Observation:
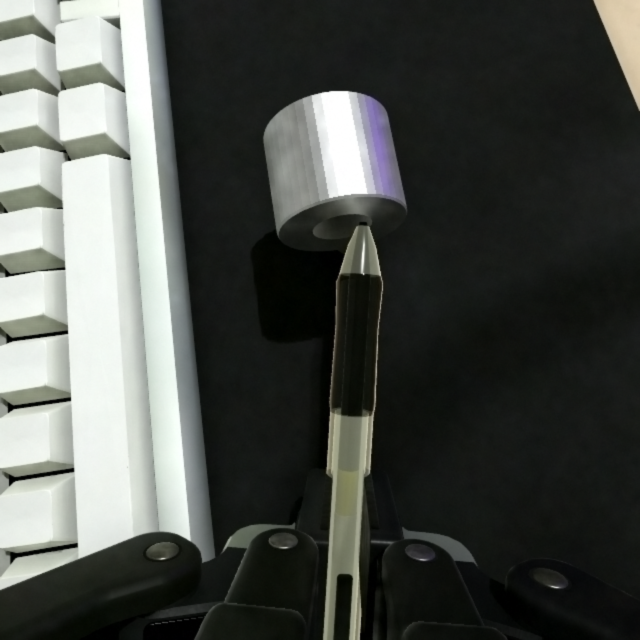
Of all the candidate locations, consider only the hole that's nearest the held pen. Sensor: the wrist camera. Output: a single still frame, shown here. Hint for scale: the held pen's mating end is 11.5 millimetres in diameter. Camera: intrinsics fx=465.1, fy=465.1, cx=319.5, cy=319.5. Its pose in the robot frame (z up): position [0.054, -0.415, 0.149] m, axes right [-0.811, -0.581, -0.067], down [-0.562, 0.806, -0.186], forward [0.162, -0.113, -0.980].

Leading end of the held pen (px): (363,220)
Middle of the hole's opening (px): (342,227)
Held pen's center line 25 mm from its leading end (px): (357,321)
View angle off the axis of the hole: 68°
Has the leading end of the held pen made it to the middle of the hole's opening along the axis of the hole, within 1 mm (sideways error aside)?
Yes
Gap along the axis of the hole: 0 mm
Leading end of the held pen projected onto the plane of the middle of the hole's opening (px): (363,219)
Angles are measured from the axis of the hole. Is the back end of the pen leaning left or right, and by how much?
Left, 14°
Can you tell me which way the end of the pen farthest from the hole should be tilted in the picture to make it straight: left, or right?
Right
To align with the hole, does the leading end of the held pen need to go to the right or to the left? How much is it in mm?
Left, 5 mm
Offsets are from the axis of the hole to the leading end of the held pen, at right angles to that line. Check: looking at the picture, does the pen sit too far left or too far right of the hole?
Too far right
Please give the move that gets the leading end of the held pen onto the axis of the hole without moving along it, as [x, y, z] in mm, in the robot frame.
[3.7, 3.7, -2.7]
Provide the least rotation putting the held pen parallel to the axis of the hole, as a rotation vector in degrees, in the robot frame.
[8, 8, 13]
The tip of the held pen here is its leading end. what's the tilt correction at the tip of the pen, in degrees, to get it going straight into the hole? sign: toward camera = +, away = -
-11°
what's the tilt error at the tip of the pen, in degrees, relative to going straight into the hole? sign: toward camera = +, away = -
+11°
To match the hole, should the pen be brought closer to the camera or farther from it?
Farther
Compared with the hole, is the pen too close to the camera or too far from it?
Too close
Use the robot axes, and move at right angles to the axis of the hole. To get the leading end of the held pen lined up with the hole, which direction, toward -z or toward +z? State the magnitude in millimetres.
-z, 3 mm
